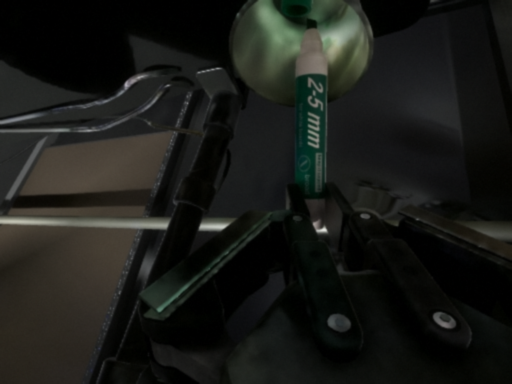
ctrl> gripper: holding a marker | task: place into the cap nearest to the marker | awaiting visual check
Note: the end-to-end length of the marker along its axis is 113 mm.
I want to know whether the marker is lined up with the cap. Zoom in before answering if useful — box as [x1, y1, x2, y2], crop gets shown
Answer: [270, 0, 370, 100]
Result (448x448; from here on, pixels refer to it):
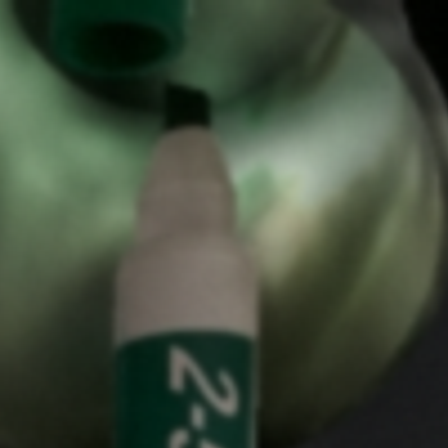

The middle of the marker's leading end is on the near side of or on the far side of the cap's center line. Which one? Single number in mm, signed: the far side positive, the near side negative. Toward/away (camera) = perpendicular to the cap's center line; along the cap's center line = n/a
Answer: -3.4

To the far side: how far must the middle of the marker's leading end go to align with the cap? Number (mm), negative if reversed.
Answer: 3.4

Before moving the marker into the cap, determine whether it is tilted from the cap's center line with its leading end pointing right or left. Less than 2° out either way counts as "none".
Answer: left

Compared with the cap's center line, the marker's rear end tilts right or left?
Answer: right

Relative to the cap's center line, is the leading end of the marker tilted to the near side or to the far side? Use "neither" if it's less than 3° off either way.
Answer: neither

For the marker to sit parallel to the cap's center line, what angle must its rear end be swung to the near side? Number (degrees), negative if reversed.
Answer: -1

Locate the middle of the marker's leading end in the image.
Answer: (182, 82)

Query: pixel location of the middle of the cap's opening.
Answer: (118, 46)

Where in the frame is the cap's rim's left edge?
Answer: (66, 47)

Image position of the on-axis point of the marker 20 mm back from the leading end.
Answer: (180, 258)

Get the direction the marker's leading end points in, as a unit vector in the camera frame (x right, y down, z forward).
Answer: [-0.01, -0.99, -0.10]

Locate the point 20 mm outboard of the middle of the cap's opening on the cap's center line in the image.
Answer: (107, 220)

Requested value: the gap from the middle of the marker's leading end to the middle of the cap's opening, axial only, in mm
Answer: 5.5 mm

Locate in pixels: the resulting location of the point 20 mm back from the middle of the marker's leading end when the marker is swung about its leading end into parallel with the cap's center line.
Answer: (171, 259)

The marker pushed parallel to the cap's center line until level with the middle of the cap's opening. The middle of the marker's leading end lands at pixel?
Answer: (185, 32)

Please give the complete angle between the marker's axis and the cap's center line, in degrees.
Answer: 3°
